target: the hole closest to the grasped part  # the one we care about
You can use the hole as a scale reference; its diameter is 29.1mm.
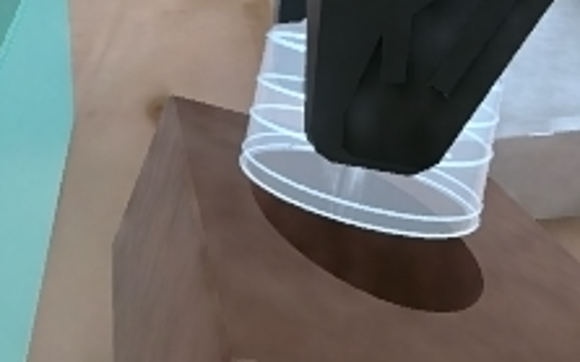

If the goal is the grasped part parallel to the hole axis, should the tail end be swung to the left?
No

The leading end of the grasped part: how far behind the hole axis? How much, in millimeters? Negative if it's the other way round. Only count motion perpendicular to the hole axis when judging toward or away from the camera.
-1.8

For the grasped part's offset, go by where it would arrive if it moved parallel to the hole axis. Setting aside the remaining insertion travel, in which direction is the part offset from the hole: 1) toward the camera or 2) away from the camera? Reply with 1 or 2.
1

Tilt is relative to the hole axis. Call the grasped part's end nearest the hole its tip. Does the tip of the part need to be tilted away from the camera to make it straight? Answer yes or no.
yes

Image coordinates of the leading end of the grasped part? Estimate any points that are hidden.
(356, 186)

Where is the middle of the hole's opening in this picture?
(364, 219)

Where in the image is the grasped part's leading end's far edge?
(370, 162)

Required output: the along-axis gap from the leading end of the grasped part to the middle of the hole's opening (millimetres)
3.9

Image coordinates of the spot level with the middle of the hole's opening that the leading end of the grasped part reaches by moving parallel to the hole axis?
(343, 216)
